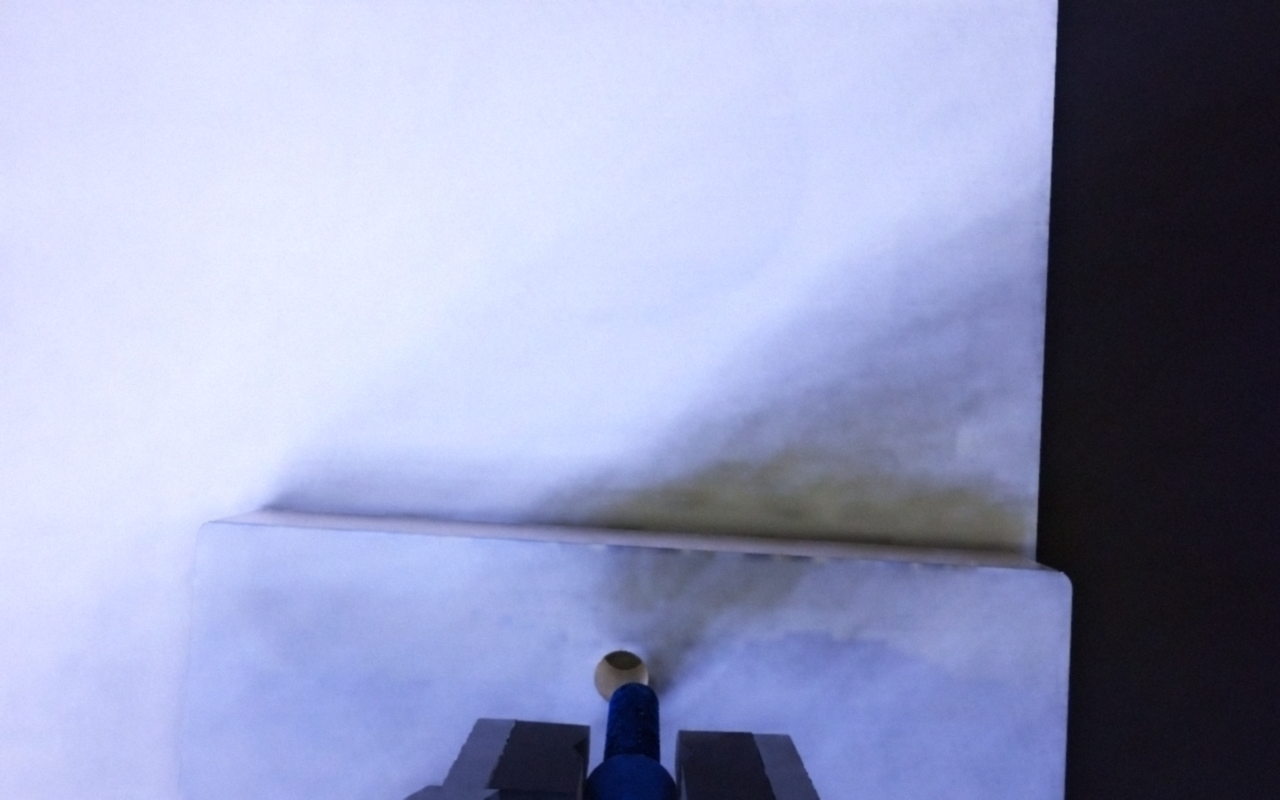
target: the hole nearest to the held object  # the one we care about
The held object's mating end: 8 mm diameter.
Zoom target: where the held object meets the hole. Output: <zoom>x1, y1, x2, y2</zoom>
<zoom>490, 590, 700, 800</zoom>
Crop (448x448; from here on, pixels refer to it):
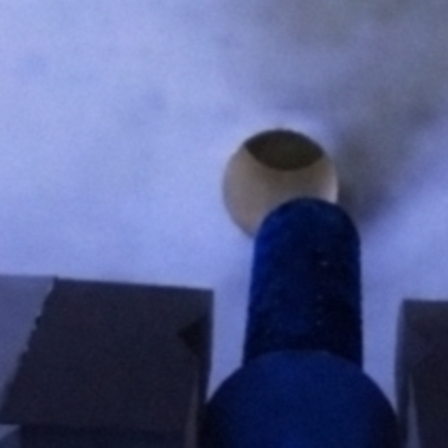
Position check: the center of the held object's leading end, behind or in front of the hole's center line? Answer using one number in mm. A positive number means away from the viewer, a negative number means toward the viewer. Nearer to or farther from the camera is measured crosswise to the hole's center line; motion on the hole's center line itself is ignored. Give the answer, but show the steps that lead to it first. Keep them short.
Leading end at (307, 242), hole at (280, 187)
Gap along the axis ≈ 3.6 mm
Pushed straight in, it lands at (308, 220)
Its miss has a component of 30.9 px away from the viewer
Scale that way ≈ 12.73 px/mm
Offset = 30.9 / 12.73 = 2.4 mm
Final answer: 2.4
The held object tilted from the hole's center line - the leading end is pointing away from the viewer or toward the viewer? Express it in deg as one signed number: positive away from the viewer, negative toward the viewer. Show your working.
Leading end at (307, 242)
10 mm back along its center line: (303, 330)
If it were straight, that would be at (303, 312)
The difference has a component of 18.9 px away from the viewer
At about 14.72 px/mm, that's 18.9 / 14.72 = 1.3 mm
Its rear end leans asin(1.3 / 10) = 7° that way, so its leading end points toward the viewer
Final answer: -7
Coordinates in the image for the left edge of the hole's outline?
(223, 182)
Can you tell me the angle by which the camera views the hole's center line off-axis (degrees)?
23
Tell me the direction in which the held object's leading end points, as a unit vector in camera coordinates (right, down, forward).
[0.01, -0.11, 0.99]
